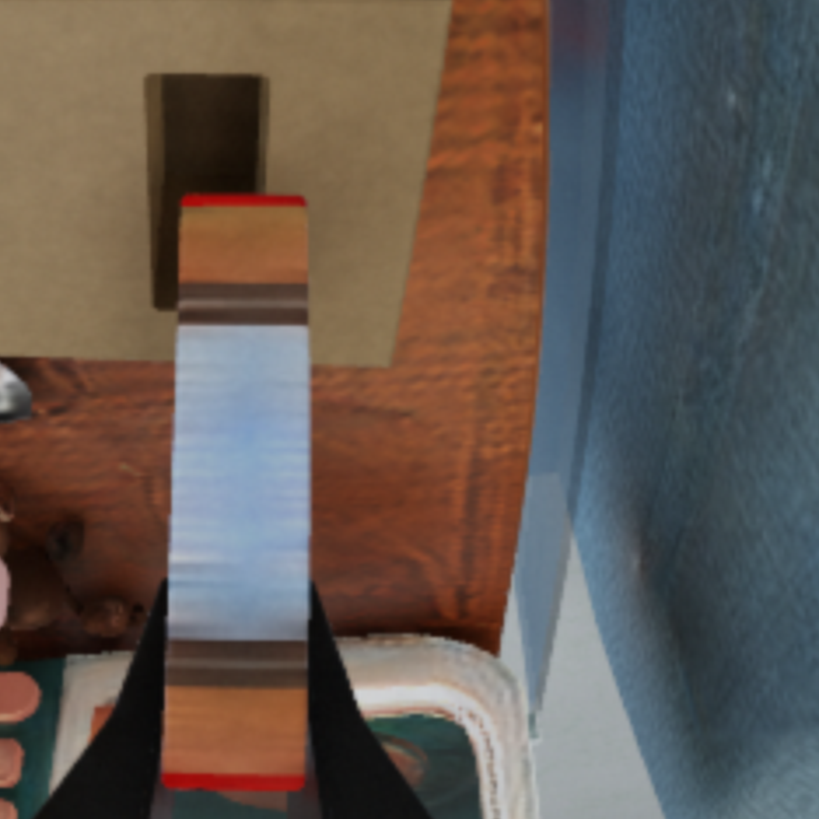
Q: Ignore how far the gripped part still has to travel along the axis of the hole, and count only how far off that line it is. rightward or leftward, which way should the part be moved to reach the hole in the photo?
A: leftward

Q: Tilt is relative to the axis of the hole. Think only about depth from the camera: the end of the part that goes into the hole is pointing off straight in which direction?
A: Toward the camera
